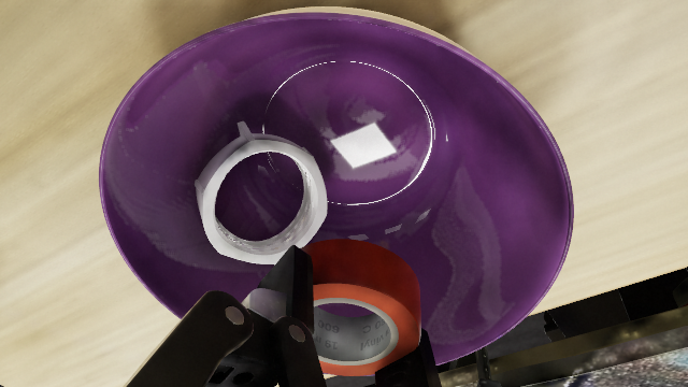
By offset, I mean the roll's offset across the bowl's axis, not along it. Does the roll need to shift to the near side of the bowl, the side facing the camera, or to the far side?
near
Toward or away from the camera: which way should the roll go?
Toward the camera
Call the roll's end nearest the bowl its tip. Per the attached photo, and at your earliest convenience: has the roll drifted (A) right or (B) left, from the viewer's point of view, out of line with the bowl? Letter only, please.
A
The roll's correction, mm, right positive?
-8.7 mm
